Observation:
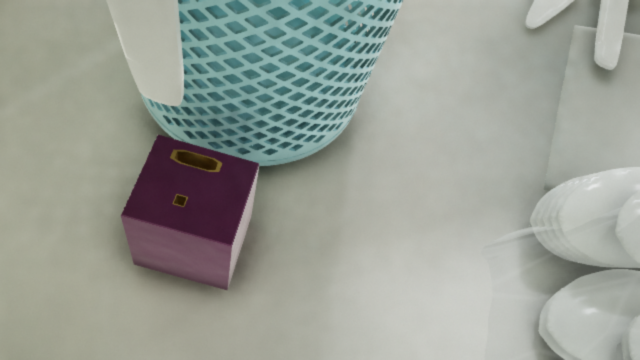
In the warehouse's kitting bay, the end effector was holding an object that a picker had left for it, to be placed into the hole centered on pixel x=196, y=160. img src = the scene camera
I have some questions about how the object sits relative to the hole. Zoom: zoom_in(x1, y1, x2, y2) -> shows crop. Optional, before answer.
zoom_in(0, 0, 320, 320)
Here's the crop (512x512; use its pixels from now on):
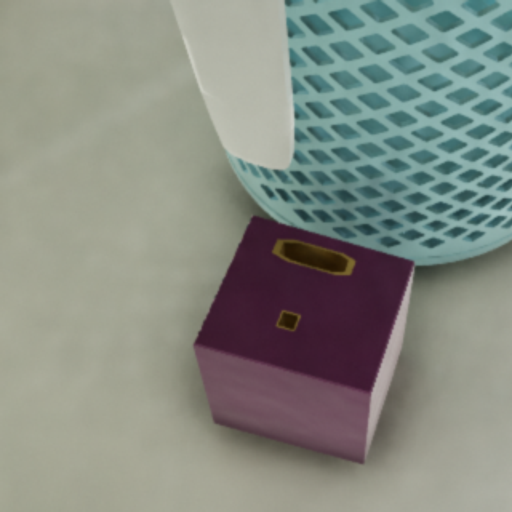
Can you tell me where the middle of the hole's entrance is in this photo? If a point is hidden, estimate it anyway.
(314, 256)
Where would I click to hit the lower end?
(260, 160)
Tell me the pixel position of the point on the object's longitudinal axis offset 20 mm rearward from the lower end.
(242, 83)
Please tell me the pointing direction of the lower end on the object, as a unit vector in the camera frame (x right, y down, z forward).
[-0.14, 0.33, 0.93]
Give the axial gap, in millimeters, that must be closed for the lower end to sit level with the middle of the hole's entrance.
32.7 mm
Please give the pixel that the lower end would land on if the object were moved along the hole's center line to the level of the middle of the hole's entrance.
(272, 278)
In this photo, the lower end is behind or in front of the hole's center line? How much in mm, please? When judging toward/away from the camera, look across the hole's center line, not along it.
3.8 mm in front
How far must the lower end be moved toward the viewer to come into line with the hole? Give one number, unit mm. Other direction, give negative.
-3.8
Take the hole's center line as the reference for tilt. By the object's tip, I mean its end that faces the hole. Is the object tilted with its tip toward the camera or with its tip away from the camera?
It's tilted 10° with its tip away from the camera.
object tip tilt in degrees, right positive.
3
